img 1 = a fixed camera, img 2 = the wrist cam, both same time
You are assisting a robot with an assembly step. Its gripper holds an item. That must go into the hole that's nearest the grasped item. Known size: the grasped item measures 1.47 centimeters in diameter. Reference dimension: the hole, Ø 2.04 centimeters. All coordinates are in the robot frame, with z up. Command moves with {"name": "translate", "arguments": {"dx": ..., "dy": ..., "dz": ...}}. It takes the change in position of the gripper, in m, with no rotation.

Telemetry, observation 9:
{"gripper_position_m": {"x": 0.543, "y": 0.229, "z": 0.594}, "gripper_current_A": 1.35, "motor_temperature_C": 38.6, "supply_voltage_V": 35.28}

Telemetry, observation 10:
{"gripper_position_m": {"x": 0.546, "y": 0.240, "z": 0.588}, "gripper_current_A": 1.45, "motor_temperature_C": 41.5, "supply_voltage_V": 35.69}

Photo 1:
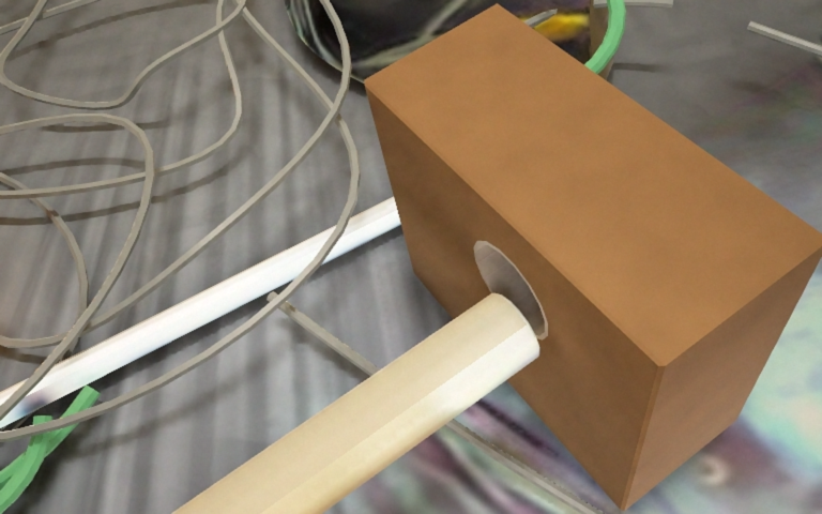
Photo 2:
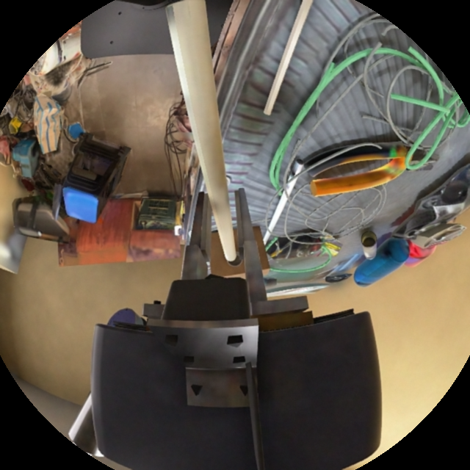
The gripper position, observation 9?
{"x": 0.543, "y": 0.229, "z": 0.594}
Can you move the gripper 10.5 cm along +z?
{"name": "translate", "arguments": {"dx": 0.000, "dy": 0.000, "dz": 0.105}}
